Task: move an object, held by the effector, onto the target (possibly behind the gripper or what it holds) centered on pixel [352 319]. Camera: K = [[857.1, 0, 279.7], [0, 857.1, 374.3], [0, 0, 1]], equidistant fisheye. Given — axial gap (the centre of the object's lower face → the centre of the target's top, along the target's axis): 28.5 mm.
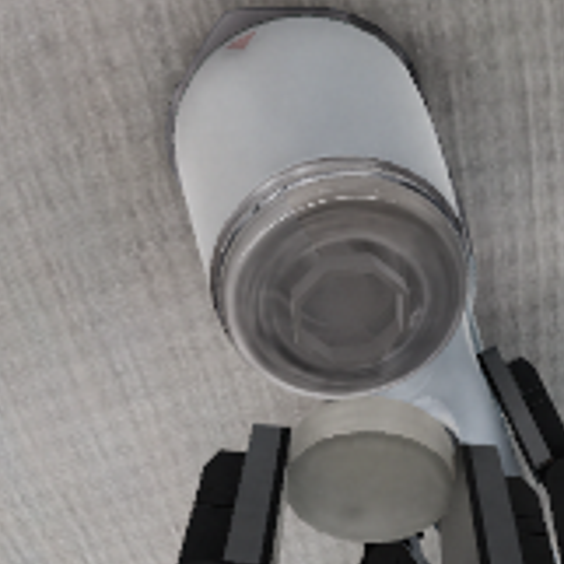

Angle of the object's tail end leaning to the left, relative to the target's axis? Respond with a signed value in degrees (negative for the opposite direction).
+10

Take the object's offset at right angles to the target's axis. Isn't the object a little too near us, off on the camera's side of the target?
No

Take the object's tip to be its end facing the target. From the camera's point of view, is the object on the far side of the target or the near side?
The far side
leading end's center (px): (369,457)
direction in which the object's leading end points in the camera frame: [0.09, -0.66, 0.75]
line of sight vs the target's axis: 34 degrees
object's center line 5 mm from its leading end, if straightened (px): (374,476)
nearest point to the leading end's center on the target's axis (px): (375,408)
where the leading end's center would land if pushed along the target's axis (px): (348,365)
